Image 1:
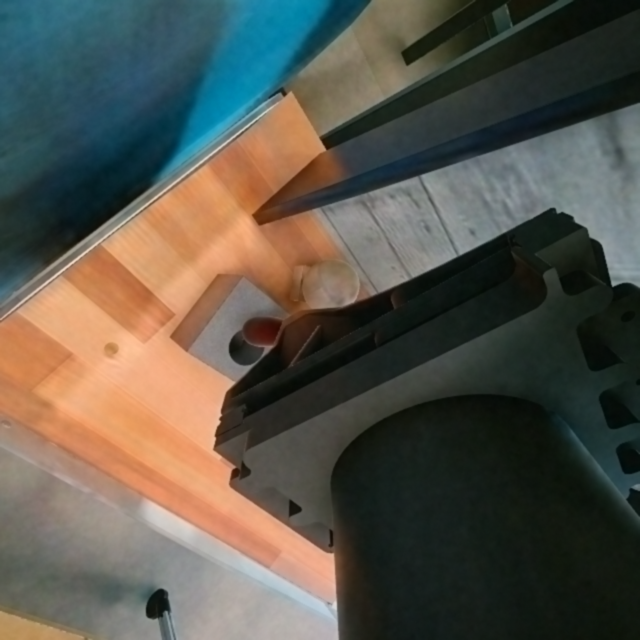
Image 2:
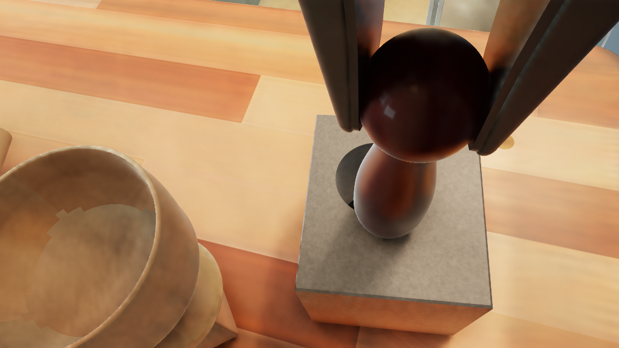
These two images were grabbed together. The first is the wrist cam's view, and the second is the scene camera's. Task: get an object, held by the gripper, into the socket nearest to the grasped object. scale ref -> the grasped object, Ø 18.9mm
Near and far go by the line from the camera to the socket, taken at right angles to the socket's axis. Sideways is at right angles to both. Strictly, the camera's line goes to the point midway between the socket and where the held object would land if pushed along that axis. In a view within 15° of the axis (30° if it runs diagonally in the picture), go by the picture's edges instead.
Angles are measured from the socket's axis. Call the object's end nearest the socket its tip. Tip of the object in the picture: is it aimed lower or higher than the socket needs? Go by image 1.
lower
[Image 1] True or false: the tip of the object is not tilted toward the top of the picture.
True
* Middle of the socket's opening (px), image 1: x=247, y=347
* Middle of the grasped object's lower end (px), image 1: x=253, y=331
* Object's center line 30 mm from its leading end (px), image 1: x=277, y=331
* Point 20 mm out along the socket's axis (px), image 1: x=259, y=353
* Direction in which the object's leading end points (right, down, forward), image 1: [-0.60, 0.01, 0.80]
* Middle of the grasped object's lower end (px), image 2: x=387, y=209
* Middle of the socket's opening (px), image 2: x=376, y=177
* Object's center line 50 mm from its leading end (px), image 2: x=409, y=137
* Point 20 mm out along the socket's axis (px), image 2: x=379, y=142
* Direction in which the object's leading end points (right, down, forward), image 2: [0.10, 0.32, 0.94]
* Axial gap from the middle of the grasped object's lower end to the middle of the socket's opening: 2 mm
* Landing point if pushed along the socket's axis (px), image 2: x=386, y=211
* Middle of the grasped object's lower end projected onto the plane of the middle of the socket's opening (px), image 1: x=252, y=330
